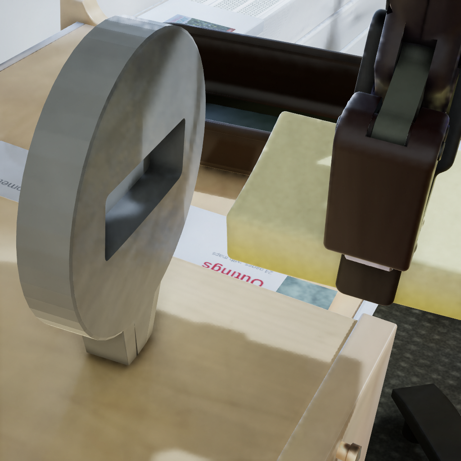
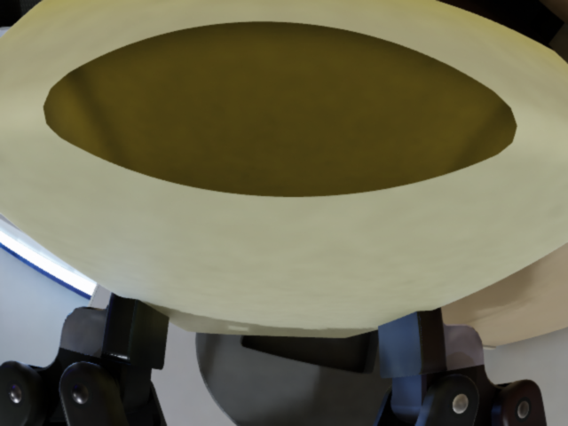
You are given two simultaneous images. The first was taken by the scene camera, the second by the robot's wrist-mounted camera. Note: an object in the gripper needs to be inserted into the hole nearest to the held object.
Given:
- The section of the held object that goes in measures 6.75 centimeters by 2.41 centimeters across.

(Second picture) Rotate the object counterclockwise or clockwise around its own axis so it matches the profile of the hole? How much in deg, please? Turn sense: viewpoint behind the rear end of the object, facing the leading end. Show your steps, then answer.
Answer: Across its leading end, its midline runs from (187, 303) to (346, 310)
Matched to the hole, that would run from (191, 286) to (345, 328)
So it's rolled about 13° counterclockwise
Final answer: 13° clockwise

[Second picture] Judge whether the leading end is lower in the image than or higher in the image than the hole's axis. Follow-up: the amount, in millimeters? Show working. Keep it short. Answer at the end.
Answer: Leading end at (267, 309), hole at (313, 337)
Gap along the axis ≈ 33.8 mm
Pushed straight in, it lands at (265, 321)
Its miss has a component of 15.3 px up in the image
Scale that way ≈ 1.89 px/mm
Offset = 15.3 / 1.89 = 8.1 mm
Final answer: 8.1 mm higher

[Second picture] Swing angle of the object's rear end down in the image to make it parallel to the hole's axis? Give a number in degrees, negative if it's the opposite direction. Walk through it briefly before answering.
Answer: Leading end at (267, 309)
50 mm back along its center line: (272, 274)
If it were straight, that would be at (272, 270)
The difference has a component of 3.3 px down in the image
At about 3.84 px/mm, that's 3.3 / 3.84 = 0.9 mm
Its rear end leans asin(0.9 / 50) = 1° that way, so its leading end points up in the image
Final answer: -1
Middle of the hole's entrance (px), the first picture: (147, 186)
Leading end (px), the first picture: (253, 181)
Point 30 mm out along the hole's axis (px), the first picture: (221, 205)
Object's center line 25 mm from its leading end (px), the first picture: (314, 195)
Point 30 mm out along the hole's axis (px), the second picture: (325, 329)
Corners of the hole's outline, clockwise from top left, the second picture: (253, 295), (381, 324), (372, 374), (238, 345)
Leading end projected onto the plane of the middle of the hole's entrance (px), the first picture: (174, 161)
